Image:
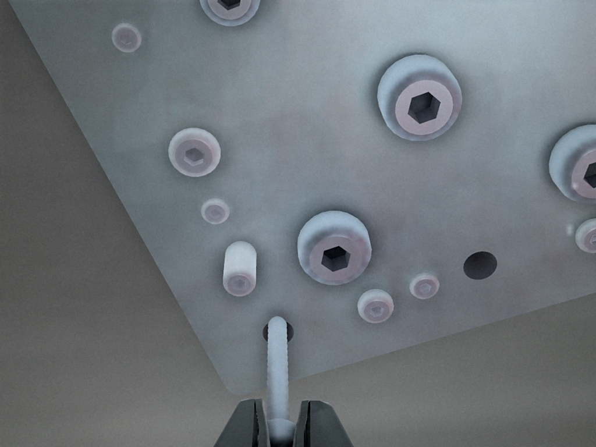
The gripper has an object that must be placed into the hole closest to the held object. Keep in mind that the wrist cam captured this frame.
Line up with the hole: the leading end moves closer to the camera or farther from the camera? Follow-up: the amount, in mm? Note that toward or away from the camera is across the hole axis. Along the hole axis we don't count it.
farther, 3.5 mm

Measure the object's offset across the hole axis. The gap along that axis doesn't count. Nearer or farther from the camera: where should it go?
farther

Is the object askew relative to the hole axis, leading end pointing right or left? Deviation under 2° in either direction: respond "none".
none

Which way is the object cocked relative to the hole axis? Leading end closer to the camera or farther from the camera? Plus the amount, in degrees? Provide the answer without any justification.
farther, 10°

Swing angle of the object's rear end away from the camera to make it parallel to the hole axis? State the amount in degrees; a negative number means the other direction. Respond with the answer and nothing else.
10

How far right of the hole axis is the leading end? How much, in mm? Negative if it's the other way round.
-0.1
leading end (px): (277, 323)
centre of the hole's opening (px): (278, 332)
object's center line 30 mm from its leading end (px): (277, 421)
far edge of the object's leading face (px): (277, 331)
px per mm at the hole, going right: 5.3
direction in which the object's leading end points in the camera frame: [-0.03, -0.35, 0.94]
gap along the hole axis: 1.5 mm
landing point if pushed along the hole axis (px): (277, 318)
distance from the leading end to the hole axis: 3.5 mm
